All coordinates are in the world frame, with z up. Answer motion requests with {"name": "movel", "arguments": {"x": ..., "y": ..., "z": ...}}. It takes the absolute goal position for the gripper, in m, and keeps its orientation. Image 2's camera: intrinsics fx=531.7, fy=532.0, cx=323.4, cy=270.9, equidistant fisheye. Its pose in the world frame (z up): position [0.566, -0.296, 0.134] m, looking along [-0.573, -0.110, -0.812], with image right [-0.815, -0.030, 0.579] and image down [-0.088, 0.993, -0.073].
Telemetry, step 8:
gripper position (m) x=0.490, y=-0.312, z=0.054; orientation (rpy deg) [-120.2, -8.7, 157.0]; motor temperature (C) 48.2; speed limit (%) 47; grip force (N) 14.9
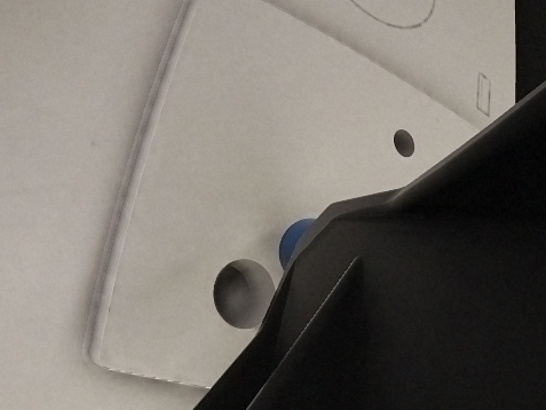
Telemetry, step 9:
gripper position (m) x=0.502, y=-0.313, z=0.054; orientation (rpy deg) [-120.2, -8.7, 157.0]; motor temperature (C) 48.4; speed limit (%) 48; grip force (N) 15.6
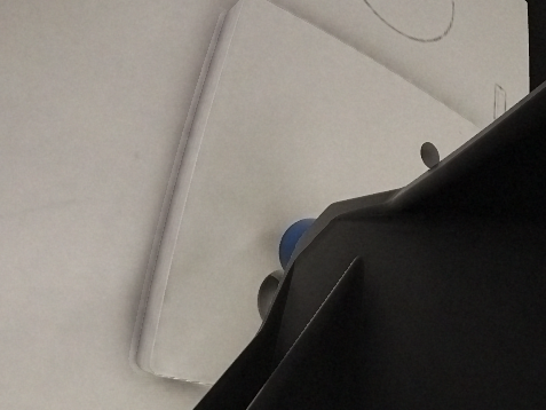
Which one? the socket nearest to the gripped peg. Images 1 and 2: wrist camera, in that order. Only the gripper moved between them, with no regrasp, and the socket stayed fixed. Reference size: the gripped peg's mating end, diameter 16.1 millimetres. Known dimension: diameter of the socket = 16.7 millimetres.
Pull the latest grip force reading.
15.6 N
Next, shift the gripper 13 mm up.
{"name": "movel", "arguments": {"x": 0.502, "y": -0.313, "z": 0.067}}
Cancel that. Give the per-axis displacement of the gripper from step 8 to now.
x=0.012, y=-0.001, z=0.000
